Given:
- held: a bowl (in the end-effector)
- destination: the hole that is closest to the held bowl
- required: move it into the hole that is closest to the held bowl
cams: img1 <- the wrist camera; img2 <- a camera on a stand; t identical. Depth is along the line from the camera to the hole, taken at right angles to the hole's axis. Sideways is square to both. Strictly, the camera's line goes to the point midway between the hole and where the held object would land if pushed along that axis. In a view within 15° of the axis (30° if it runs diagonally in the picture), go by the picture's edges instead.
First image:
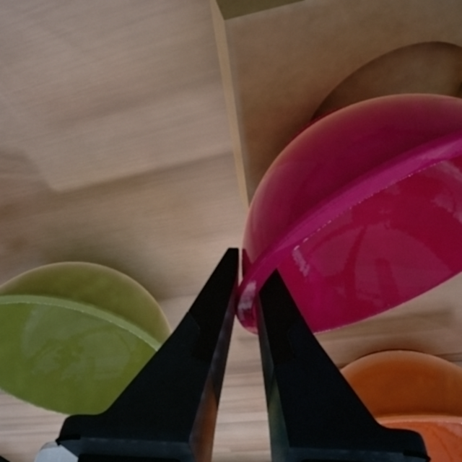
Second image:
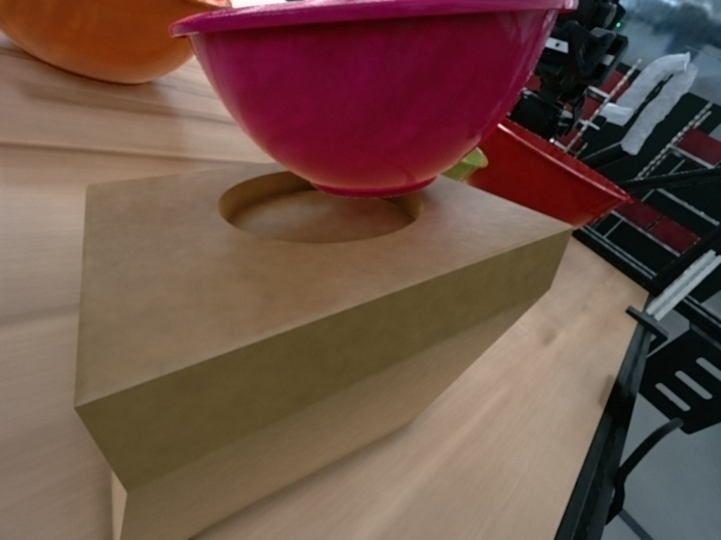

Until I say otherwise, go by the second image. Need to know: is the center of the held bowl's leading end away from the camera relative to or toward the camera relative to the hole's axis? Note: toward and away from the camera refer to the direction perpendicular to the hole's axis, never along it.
away

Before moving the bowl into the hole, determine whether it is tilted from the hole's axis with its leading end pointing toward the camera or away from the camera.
away

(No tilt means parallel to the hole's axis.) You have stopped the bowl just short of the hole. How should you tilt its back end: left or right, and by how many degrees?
Right, 5°

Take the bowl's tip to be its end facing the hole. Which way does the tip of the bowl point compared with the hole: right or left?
Right
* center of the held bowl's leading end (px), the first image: (331,155)
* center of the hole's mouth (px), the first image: (388,125)
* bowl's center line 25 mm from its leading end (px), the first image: (361,202)
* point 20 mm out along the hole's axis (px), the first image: (411,160)
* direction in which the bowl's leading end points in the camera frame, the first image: [-0.32, -0.79, 0.52]
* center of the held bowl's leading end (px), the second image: (373,174)
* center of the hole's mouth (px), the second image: (323,197)
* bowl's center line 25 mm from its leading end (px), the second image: (370,105)
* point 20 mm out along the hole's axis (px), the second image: (321,139)
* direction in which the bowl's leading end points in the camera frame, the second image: [0.05, 0.83, 0.55]
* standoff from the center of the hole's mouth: 4.0 mm
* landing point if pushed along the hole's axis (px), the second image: (372,183)
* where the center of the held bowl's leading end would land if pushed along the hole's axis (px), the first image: (328,148)
